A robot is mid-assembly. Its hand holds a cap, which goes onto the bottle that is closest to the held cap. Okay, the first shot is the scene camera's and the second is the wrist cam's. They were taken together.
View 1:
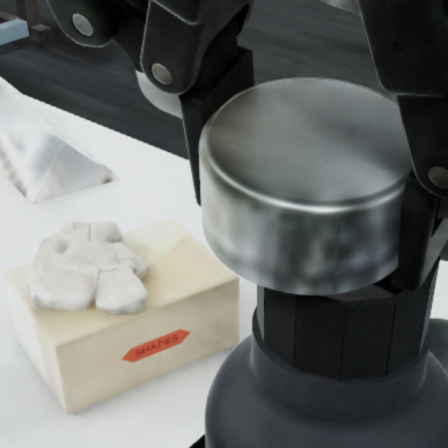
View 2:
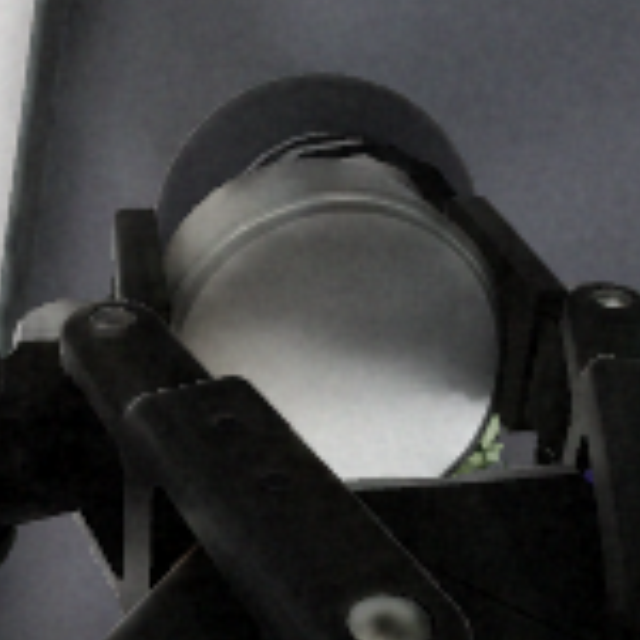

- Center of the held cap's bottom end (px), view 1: [308, 219]
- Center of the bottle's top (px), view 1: [348, 250]
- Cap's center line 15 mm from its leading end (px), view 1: [312, 168]
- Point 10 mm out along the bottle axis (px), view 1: [352, 215]
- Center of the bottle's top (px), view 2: [357, 276]
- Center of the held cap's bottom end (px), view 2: [308, 317]
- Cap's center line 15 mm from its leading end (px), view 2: [326, 350]
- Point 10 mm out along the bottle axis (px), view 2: [365, 286]
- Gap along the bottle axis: 9 mm
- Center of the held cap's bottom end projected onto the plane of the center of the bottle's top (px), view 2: [303, 307]
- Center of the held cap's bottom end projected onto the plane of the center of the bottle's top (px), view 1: [307, 250]
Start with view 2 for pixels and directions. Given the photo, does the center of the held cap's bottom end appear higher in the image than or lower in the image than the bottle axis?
Lower
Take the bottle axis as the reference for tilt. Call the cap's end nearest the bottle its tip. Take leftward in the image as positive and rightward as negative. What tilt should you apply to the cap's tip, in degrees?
-5°
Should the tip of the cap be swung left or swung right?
It should be swung right.
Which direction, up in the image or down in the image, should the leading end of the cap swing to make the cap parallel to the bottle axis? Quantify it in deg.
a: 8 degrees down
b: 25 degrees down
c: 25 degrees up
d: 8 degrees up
a
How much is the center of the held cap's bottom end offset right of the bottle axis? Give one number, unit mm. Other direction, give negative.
-9
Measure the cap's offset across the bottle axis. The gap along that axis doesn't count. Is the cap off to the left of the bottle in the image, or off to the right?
It's off to the left.
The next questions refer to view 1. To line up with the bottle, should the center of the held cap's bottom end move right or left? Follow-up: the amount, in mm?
10 mm right
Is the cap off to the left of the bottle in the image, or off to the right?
It's off to the left.
